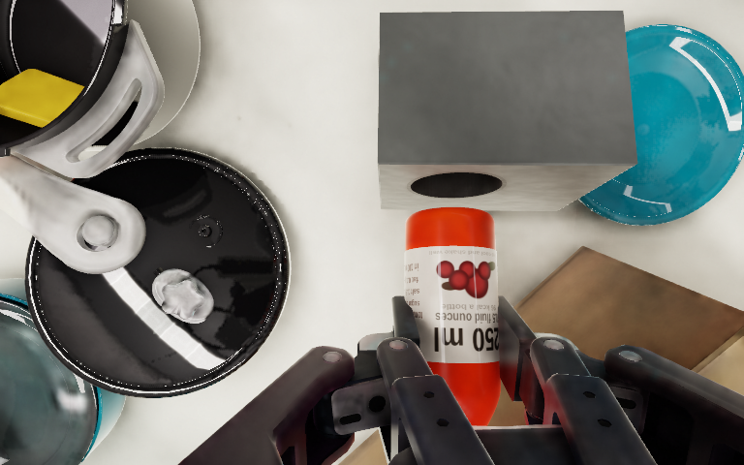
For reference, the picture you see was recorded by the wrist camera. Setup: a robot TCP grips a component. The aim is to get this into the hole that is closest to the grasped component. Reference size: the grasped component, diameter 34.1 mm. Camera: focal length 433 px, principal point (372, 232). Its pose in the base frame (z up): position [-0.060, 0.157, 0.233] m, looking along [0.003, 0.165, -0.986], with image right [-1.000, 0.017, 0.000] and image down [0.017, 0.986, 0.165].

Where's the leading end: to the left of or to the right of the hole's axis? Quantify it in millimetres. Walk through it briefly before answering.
Leading end at (449, 214), hole at (455, 186)
Gap along the axis ≈ 11.2 mm
Pushed straight in, it lands at (448, 186)
Its miss has a component of 6.9 px to the left
Scale that way ≈ 2.62 px/mm
Offset = 6.9 / 2.62 = 2.6 mm
Final answer: Left, 2.6 mm
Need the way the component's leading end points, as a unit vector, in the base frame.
[-0.03, -0.94, -0.34]
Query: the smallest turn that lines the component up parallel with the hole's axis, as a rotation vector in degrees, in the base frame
[0, 0, 0]
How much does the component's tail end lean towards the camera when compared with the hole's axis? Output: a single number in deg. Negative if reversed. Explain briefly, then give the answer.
If it were straight, the component would be seen about 77° from end-on
It's seen about 77° from end-on
Its tail end leans 77 - 77 = 0°
Final answer: 0
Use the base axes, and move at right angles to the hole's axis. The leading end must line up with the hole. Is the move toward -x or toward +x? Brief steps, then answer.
Move to the right ≈ 2.6 mm, along [-0.98, -0.03, 0.18]
Move further from the camera ≈ -0.1 mm, along [-0.18, 0.34, -0.92]
x: 2.6 × -0.98 + -0.1 × -0.18 = -2.5 mm
Final answer: -x
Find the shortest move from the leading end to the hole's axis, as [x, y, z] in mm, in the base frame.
[-2.6, -0.1, 0.5]
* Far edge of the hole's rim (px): (455, 197)
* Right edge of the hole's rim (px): (502, 184)
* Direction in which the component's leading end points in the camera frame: [0.01, -0.98, 0.18]
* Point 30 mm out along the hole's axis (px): (456, 263)
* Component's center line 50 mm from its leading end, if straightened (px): (450, 349)
